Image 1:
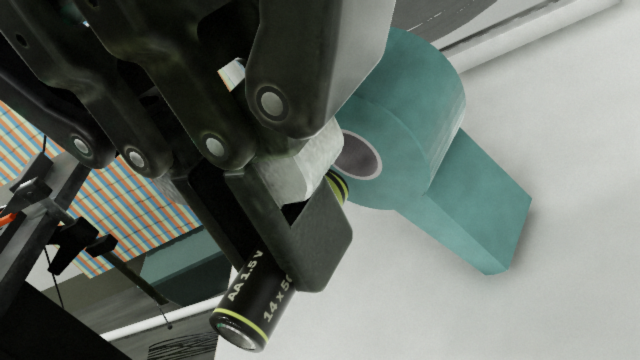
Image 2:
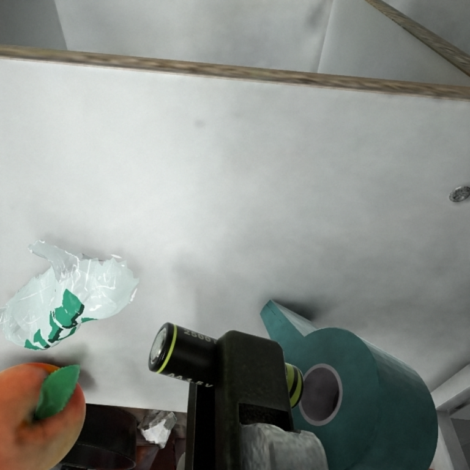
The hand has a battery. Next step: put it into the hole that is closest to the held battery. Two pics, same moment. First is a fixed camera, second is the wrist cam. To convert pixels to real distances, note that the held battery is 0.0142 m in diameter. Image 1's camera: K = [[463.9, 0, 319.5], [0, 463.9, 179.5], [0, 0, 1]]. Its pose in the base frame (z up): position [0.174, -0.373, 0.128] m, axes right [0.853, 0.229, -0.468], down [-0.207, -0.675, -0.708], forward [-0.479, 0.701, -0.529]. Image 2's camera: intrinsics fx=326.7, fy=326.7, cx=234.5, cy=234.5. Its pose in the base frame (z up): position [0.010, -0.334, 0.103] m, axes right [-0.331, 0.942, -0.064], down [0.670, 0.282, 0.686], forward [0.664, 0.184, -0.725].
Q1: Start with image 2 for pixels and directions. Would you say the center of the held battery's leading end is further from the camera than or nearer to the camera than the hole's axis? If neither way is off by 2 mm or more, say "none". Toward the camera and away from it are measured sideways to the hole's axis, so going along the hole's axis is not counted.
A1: none

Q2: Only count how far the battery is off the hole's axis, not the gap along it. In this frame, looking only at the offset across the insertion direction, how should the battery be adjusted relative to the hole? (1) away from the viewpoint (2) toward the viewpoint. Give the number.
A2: 1

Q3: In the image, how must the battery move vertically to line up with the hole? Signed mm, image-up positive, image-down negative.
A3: +2 mm

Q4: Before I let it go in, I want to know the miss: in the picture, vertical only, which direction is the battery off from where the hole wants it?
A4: Down

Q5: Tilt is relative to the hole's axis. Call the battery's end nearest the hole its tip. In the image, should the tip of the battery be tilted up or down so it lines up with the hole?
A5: down

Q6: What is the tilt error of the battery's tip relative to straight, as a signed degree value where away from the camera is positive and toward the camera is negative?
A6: -4°

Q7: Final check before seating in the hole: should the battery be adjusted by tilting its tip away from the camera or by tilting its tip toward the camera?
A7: It should be adjusted by tilting its tip 4° away from the camera.

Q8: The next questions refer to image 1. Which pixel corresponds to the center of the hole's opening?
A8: x=350, y=155

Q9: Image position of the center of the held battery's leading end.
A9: x=328, y=179

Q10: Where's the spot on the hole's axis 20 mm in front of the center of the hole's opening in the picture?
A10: x=318, y=204

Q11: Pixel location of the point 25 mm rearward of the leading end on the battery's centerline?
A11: x=288, y=247

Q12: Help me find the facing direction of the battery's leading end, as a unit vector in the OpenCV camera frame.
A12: [0.42, -0.69, 0.59]

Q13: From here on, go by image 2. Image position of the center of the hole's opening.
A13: x=318, y=393

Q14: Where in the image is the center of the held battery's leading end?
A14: x=294, y=388

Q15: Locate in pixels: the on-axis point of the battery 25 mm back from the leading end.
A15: x=232, y=368

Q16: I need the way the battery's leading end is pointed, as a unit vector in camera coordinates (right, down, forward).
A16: [0.85, 0.41, 0.34]

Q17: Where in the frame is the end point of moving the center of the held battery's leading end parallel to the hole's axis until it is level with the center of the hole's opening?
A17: x=318, y=398

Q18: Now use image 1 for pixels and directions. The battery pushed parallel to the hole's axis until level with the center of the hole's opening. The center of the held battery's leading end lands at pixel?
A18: x=348, y=150

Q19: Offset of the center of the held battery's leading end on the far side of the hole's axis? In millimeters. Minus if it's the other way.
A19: -1
